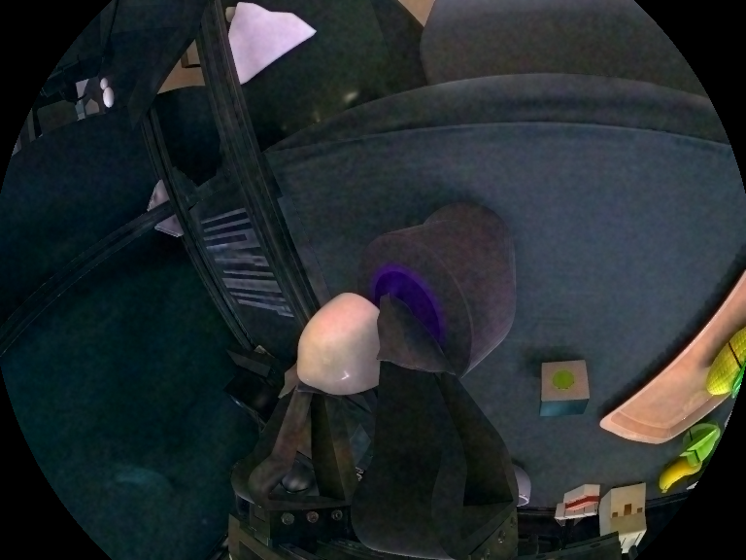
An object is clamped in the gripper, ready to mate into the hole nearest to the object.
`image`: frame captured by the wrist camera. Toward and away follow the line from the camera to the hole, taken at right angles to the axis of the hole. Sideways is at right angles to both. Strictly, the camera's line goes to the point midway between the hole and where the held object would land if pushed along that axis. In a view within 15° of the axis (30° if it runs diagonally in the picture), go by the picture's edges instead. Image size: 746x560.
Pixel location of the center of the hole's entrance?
[403, 316]

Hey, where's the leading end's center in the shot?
[364, 336]

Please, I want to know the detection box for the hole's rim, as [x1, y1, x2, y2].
[374, 271, 439, 358]

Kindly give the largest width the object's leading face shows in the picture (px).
97 px

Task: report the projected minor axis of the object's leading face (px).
52 px

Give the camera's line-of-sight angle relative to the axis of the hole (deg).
55.4 degrees

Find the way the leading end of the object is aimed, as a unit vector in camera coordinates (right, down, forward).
[0.69, -0.34, 0.64]

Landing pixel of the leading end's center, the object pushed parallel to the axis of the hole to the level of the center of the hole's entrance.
[398, 319]

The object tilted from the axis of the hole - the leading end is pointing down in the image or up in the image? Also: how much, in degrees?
up, 6.0 degrees

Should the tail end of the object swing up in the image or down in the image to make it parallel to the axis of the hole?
up

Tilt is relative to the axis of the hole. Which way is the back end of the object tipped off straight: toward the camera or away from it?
The back end is tipped toward the camera.

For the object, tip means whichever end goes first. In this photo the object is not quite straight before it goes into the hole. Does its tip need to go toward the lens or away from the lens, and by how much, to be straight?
Toward the lens, 7.4°

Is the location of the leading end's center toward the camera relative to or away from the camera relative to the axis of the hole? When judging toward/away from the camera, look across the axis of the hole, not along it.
away

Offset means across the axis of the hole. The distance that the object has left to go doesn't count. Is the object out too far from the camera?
Yes

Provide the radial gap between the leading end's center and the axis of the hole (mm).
4.6 mm
